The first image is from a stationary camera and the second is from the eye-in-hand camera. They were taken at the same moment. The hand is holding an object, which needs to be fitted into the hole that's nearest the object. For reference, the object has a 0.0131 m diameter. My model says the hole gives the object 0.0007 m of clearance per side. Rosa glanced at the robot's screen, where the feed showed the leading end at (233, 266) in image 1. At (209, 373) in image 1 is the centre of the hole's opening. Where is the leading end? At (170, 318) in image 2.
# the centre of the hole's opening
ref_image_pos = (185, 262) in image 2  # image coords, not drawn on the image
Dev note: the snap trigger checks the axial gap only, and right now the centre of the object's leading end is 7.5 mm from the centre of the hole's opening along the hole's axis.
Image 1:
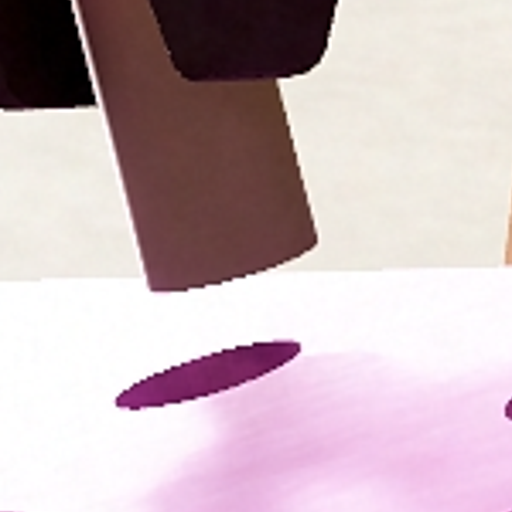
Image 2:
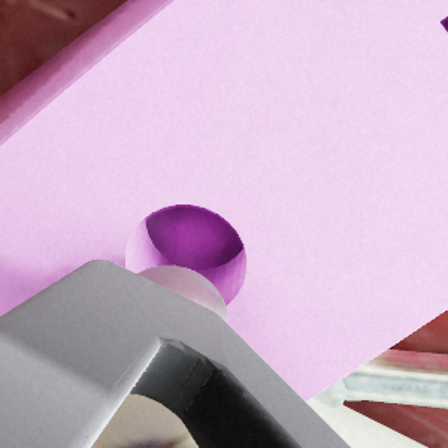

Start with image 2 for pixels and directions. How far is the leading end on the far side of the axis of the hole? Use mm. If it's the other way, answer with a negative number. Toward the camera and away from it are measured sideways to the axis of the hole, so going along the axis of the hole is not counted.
4.0

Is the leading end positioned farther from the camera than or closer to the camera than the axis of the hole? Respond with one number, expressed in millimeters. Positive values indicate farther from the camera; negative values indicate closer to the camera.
4.0

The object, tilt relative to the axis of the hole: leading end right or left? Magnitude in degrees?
Left, 1°
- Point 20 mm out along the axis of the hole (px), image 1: (139, 117)
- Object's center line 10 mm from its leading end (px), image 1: (200, 137)
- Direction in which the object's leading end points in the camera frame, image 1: [0.25, 0.97, 0.00]
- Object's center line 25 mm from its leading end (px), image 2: (141, 437)
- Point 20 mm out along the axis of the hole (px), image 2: (164, 335)
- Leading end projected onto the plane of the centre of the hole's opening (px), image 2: (177, 293)
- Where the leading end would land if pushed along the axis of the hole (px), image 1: (259, 362)
